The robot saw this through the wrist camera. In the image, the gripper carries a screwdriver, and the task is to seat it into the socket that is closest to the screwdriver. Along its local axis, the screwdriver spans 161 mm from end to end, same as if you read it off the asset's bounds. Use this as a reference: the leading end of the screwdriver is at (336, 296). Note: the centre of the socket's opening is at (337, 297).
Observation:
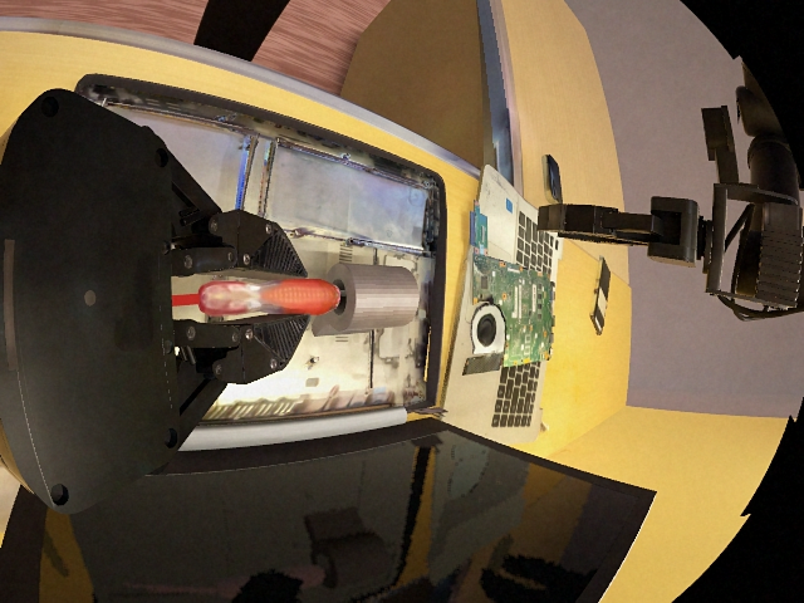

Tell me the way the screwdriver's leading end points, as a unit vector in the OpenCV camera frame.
[0.77, -0.03, 0.64]
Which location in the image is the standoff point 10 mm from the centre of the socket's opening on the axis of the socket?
(324, 297)
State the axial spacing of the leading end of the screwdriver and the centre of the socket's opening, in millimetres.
5.5
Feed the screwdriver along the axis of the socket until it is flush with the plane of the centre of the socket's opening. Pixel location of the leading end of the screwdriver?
(343, 296)
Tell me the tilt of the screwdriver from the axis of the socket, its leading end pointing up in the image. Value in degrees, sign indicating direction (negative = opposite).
+0.7
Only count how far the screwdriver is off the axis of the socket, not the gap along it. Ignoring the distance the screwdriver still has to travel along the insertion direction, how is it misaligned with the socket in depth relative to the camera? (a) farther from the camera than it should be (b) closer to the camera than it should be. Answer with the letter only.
b
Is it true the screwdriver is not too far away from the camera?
Yes
